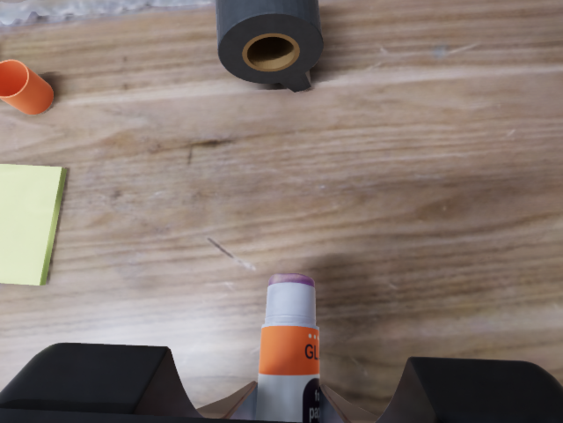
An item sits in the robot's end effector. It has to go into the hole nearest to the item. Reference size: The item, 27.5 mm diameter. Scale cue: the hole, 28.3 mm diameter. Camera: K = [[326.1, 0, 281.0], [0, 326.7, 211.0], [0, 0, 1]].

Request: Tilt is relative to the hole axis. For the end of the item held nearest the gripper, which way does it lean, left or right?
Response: left
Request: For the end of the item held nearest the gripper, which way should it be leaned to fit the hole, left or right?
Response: right
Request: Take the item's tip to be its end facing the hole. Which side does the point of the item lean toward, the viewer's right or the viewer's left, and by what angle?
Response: The viewer's right, 7°
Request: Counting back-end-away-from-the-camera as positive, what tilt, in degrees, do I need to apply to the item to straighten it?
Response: 18 degrees
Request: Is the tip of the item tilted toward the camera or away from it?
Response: away
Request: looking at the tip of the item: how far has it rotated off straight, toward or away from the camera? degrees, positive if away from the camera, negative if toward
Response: +18°
